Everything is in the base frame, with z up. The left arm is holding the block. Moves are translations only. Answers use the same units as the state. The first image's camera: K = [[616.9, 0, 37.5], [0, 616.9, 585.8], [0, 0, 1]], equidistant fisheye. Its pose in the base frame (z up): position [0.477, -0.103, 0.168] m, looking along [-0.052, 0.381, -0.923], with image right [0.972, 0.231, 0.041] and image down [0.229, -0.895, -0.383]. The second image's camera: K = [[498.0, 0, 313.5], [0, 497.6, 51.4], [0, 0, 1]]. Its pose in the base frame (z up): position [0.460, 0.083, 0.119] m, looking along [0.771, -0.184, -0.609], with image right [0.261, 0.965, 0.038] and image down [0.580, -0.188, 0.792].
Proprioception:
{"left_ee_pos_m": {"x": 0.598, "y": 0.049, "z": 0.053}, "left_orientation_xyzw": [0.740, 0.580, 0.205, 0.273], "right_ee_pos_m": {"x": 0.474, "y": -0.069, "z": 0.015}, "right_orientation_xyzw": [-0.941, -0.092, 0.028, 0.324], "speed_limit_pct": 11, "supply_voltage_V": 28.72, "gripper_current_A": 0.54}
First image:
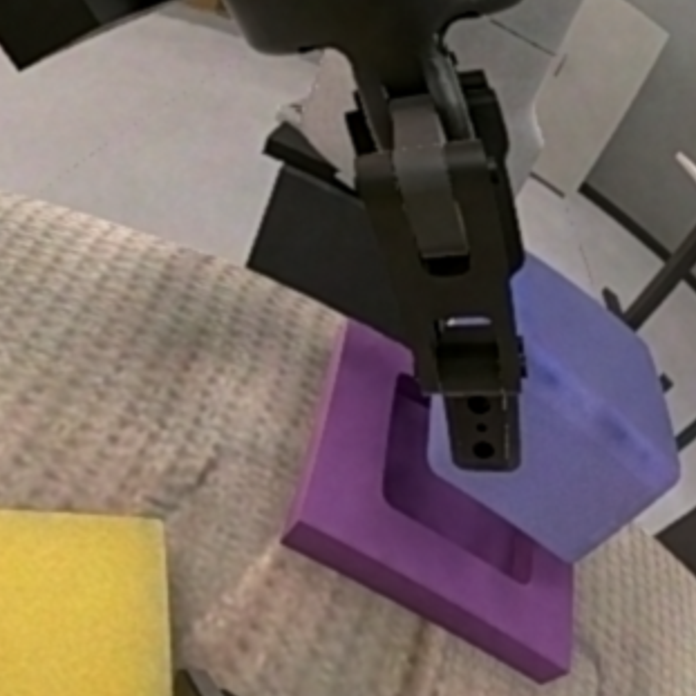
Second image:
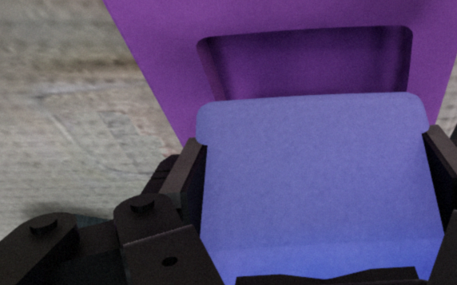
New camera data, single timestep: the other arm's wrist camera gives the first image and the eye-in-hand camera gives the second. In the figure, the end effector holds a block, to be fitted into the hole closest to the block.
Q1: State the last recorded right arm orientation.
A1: [-0.941, -0.092, 0.028, 0.324]
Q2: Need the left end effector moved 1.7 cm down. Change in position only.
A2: {"x": 0.000, "y": 0.000, "z": -0.017}
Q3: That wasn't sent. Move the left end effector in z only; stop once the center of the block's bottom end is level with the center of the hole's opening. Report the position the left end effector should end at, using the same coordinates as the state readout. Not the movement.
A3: {"x": 0.598, "y": 0.049, "z": 0.033}
